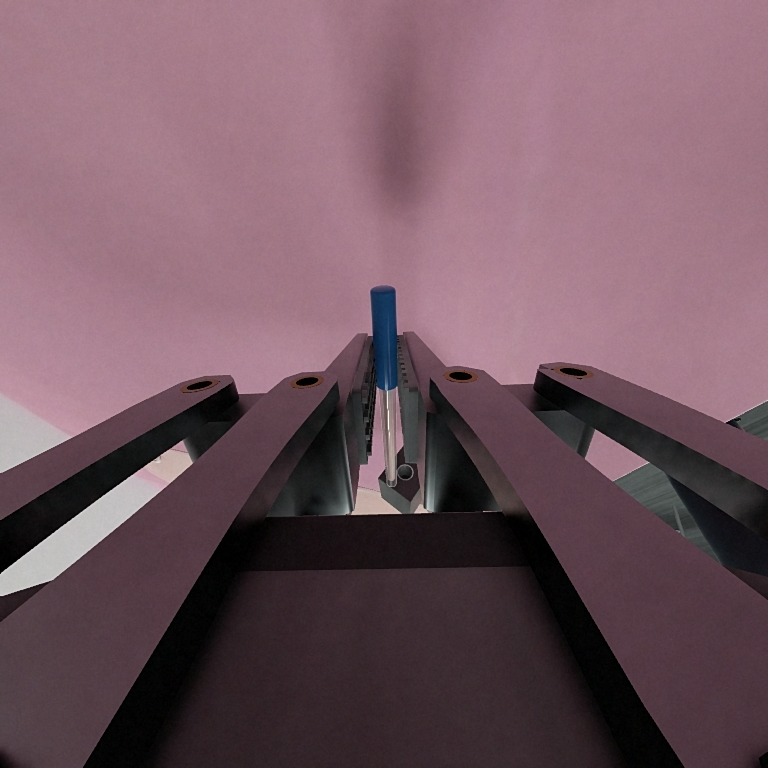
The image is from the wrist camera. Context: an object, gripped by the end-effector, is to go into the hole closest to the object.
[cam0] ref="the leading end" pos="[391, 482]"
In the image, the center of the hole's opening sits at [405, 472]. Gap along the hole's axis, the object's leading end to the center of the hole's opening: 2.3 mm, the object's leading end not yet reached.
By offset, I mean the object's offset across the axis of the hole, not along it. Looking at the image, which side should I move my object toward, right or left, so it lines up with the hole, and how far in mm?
Right, 9.3 mm
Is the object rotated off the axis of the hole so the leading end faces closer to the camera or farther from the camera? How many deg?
Closer, 7 deg
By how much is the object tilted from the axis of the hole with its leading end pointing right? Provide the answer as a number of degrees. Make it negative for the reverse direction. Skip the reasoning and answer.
-1
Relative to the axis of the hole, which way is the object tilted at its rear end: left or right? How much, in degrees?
Right, 1 deg
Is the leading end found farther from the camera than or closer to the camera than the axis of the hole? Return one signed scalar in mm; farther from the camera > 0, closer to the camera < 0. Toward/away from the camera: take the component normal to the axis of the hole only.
-8.0
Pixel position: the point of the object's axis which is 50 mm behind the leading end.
[389, 433]
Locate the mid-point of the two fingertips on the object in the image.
[386, 361]
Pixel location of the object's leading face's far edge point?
[391, 478]
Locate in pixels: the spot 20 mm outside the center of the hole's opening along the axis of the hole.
[405, 458]
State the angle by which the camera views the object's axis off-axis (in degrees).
29 deg
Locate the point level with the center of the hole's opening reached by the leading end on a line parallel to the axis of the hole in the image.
[391, 484]
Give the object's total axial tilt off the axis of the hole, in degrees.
7 deg
